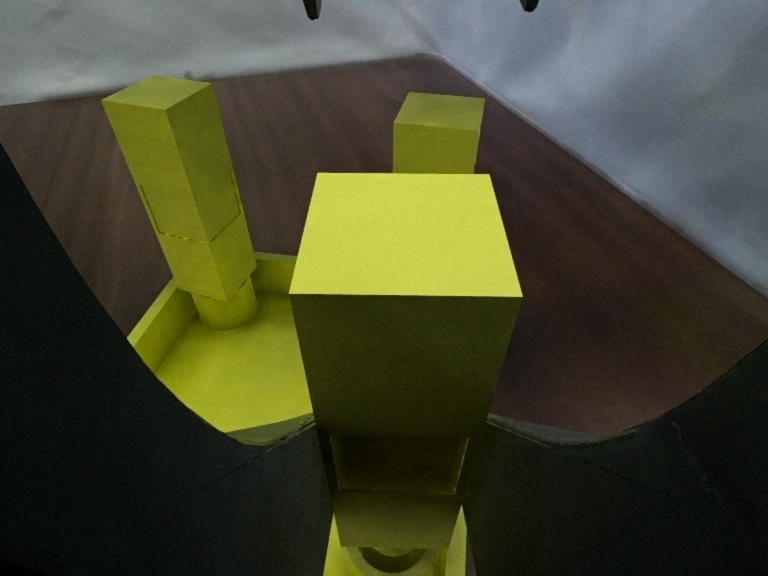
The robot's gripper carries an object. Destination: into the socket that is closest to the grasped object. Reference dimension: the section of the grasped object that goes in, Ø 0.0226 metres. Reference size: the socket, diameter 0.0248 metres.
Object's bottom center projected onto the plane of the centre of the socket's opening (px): [393, 526]
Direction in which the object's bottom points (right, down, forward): [0.00, 0.72, 0.70]
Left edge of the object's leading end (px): [363, 521]
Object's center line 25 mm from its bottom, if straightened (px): [395, 491]
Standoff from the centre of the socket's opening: 2.6 mm
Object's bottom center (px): [394, 523]
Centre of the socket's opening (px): [391, 531]
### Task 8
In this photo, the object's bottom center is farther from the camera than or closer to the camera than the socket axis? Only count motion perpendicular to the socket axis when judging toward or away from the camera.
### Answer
Farther
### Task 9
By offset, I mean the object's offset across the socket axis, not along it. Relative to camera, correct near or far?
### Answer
Near
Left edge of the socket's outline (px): [355, 529]
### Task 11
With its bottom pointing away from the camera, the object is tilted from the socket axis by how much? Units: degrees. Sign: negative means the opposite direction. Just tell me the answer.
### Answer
+1
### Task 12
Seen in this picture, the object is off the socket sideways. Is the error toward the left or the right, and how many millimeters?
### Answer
Toward the right, 0.7 mm
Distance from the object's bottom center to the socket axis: 1.8 mm
